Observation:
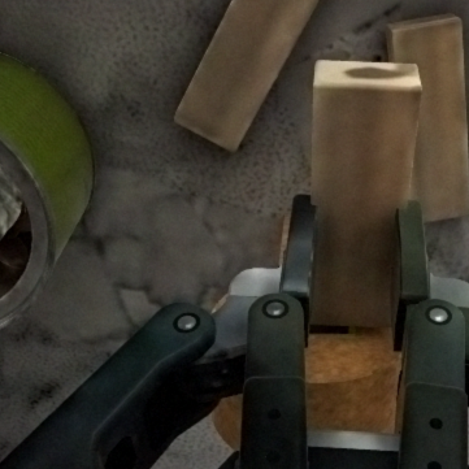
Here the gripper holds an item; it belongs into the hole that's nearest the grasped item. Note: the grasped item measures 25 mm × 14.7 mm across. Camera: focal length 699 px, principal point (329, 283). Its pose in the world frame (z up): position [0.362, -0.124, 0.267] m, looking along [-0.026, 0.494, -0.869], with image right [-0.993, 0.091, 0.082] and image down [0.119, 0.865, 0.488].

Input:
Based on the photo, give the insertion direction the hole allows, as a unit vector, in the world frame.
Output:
[0.16, 0.99, 0.00]
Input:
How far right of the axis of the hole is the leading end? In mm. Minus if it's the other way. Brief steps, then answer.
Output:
Leading end at (349, 310), hole at (311, 319)
Gap along the axis ≈ 4.0 mm
Pushed straight in, it lands at (348, 322)
Its miss has a component of 36.9 px right
Scale that way ≈ 3.26 px/mm
Offset = 36.9 / 3.26 = 11.3 mm
=> +11.3
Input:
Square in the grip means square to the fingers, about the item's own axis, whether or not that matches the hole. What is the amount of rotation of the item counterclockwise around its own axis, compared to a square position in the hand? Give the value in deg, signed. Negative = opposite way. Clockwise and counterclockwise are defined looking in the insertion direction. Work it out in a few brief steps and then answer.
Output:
Across its leading end, its midline runs from (308, 309) to (390, 312)
Square in the fingers, that would run from (308, 308) to (390, 313)
So it's rolled about 1° counterclockwise
=> +1
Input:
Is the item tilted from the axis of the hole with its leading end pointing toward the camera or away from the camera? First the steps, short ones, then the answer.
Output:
If it were straight, the item would be seen about 59° from end-on
It's seen about 48° from end-on
Its rear end leans 59 - 48 = 11° toward the camera, so its leading end points away from the camera
=> away
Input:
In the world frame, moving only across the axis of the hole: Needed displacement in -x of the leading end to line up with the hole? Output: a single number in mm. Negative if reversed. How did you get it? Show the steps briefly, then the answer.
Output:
Move right ≈ -11.3 mm, along [-0.98, 0.16, 0.12]
Move away from the camera ≈ -0.2 mm, along [-0.12, 0.02, -0.99]
x: -11.3 × -0.98 + -0.2 × -0.12 = 11.1 mm
=> -11.1
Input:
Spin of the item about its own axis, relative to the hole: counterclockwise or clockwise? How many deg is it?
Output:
clockwise, 5°
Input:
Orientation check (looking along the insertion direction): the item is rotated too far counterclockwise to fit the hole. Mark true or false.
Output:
False
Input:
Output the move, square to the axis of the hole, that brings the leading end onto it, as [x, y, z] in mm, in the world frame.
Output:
[11.1, -1.8, -1.2]
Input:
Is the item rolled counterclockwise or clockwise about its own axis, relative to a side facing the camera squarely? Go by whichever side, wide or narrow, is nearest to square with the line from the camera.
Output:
counterclockwise
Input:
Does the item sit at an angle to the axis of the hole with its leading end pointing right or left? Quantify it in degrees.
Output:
right, 1°
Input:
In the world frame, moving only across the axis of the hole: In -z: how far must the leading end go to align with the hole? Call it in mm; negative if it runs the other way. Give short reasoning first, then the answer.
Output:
Move right ≈ -11.3 mm, along [-0.98, 0.16, 0.12]
Move away from the camera ≈ -0.2 mm, along [-0.12, 0.02, -0.99]
z: -11.3 × 0.12 + -0.2 × -0.99 = -1.2 mm
=> +1.2
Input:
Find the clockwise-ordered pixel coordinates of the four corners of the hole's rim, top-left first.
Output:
(269, 305), (350, 307), (356, 333), (269, 332)
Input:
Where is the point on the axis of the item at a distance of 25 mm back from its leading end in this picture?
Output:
(354, 245)
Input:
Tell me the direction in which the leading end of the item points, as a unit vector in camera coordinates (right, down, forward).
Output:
[-0.04, 0.77, 0.64]
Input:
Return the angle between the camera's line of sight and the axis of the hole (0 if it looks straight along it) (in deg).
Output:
58°
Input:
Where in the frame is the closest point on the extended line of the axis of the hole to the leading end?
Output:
(312, 308)
